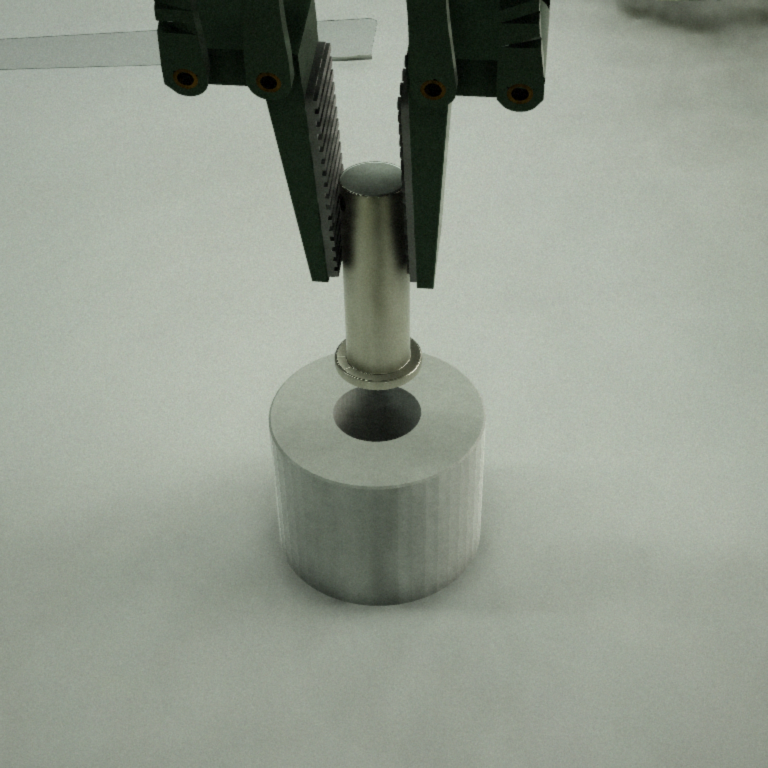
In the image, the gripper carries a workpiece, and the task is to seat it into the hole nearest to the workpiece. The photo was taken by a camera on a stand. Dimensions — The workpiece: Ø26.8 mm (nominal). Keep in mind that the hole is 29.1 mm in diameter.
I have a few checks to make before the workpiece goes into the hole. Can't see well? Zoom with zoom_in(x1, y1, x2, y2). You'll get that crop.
zoom_in(120, 160, 540, 580)
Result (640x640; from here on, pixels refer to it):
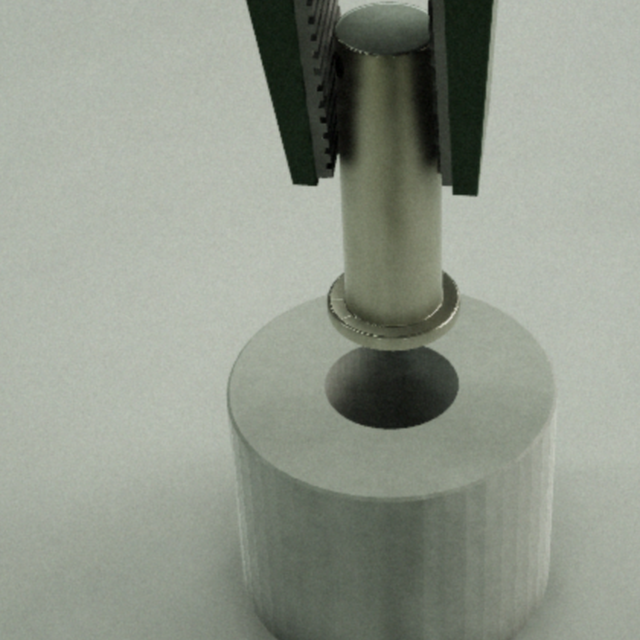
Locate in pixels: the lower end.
(394, 309)
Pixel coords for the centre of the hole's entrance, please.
(391, 384)
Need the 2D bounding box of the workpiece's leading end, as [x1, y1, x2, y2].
[328, 269, 460, 352]
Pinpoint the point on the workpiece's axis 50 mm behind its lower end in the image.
(388, 98)
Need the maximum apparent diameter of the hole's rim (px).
134 px
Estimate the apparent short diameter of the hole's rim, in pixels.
87 px
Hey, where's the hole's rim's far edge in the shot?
(390, 341)
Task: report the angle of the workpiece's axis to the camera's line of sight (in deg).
51°
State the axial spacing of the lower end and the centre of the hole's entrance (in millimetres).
29.7 mm
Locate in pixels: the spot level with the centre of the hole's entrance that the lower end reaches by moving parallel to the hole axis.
(396, 419)
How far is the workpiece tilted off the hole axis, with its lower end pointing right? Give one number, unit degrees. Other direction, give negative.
0
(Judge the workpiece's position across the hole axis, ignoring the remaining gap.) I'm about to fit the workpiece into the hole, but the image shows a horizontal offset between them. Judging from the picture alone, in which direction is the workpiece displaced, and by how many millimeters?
Right, 0.8 mm.
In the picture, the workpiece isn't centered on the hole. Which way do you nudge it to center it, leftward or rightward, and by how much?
Leftward, 0.8 mm
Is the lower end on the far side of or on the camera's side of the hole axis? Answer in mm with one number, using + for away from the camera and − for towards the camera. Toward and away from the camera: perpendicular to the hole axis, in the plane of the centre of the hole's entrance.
-11.4
